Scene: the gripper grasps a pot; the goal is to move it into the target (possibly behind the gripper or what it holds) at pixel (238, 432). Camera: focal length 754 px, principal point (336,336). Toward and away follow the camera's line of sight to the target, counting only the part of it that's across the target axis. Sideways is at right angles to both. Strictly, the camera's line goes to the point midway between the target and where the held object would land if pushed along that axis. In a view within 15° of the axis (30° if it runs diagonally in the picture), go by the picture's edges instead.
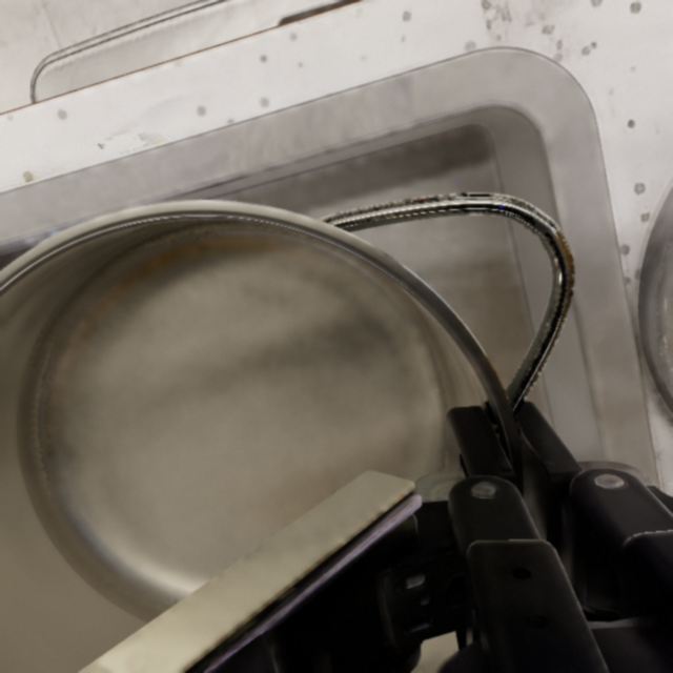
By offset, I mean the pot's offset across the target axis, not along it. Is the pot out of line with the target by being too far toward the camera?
Yes
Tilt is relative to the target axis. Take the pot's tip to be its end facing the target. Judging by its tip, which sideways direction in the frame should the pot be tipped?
Right
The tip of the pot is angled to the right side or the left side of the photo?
It is angled to the left side.
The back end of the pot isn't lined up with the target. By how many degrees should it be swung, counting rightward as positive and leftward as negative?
-2°
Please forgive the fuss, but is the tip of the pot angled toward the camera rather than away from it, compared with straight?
No
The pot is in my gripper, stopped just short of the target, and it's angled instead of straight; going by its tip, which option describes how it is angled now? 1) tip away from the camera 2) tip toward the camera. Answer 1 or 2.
1
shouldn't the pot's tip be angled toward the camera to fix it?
yes
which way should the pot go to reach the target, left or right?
left
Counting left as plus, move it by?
1.4 mm
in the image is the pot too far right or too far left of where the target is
too far right
